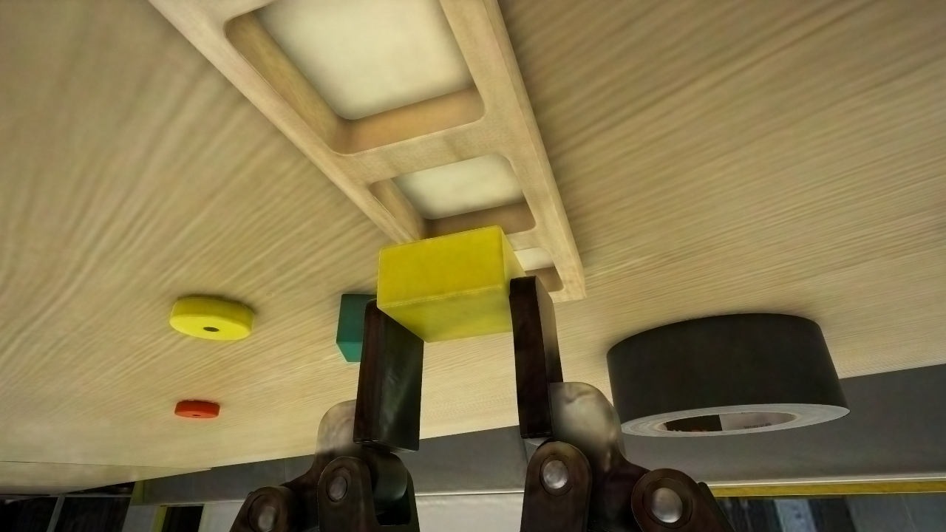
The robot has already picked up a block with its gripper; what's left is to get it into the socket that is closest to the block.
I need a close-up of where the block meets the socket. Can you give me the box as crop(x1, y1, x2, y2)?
crop(270, 70, 620, 420)
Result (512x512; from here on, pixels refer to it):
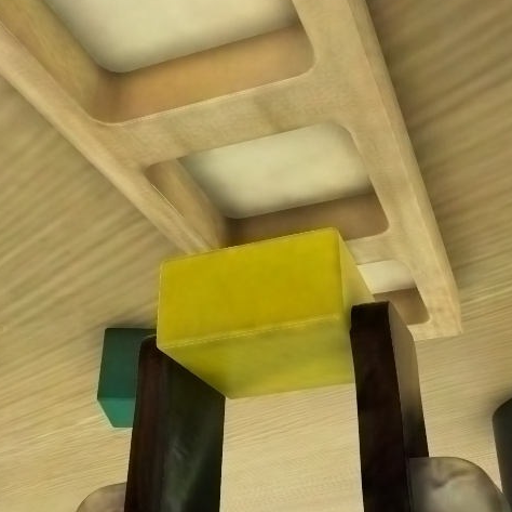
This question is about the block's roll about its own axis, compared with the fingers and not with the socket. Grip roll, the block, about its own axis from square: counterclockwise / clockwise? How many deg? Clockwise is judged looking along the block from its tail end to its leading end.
clockwise, 2°
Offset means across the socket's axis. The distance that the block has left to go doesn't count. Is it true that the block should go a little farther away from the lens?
Yes
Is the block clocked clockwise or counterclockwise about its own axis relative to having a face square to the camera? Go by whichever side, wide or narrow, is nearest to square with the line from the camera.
counterclockwise
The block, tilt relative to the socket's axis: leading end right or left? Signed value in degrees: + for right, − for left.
-1
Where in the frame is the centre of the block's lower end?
(275, 281)
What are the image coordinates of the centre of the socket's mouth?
(275, 203)
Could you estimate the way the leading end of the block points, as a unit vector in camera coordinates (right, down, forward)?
[-0.03, -0.89, 0.45]
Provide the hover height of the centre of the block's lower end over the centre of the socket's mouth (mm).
18.3 mm
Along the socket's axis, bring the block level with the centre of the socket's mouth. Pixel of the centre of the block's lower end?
(275, 198)
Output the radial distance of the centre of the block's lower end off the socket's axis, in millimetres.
1.6 mm
